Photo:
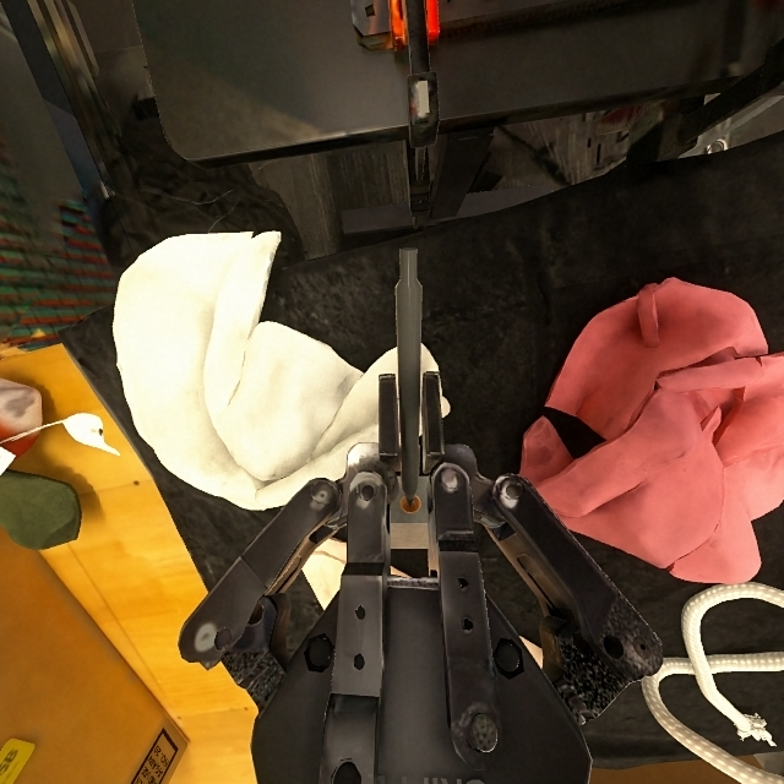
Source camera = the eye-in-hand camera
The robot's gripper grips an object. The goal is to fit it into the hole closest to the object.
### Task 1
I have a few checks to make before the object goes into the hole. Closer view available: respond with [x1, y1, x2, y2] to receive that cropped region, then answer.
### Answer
[340, 440, 470, 570]
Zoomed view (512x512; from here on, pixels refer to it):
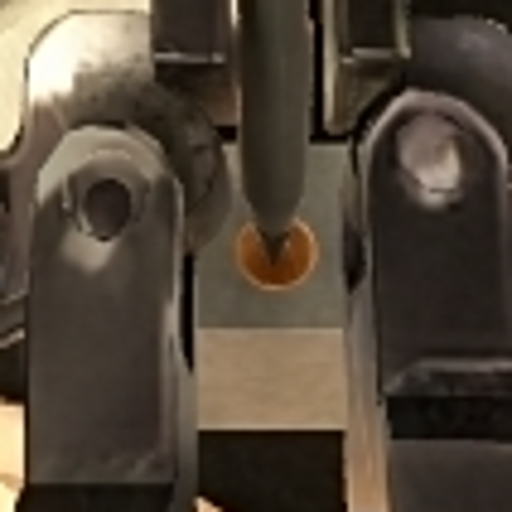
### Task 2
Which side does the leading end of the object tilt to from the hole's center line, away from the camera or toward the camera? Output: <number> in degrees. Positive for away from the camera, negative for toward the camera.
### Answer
-8
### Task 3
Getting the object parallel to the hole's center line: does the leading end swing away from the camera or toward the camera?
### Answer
away
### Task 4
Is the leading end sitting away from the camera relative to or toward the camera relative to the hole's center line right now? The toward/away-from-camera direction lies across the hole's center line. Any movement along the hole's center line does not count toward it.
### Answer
toward
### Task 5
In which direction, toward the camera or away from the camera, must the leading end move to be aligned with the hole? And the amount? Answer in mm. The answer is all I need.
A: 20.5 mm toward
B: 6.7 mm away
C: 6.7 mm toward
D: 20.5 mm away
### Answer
B
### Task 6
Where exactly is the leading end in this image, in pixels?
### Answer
(273, 260)
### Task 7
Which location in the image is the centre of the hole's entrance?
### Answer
(275, 250)
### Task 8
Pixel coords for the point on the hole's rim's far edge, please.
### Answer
(276, 217)
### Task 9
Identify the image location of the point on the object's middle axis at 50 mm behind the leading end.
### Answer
(272, 24)
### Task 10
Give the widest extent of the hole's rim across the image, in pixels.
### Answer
73 px
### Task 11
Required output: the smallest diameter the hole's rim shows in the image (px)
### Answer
68 px
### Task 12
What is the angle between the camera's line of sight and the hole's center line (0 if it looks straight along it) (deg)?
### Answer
28 degrees
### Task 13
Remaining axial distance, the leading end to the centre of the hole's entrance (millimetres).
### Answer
9.7 mm
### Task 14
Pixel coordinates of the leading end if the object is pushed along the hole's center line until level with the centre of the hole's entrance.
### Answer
(273, 290)
